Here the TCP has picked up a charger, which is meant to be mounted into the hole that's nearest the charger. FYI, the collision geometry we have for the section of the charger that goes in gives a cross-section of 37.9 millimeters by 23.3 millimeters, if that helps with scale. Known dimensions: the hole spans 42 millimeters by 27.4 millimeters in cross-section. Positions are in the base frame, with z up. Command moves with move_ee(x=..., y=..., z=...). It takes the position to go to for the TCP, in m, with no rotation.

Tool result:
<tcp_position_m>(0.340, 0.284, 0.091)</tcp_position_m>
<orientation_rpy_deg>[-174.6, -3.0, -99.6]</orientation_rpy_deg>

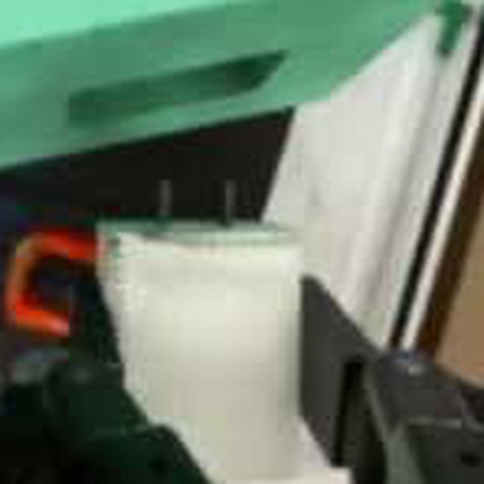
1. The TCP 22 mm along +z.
move_ee(x=0.340, y=0.284, z=0.113)
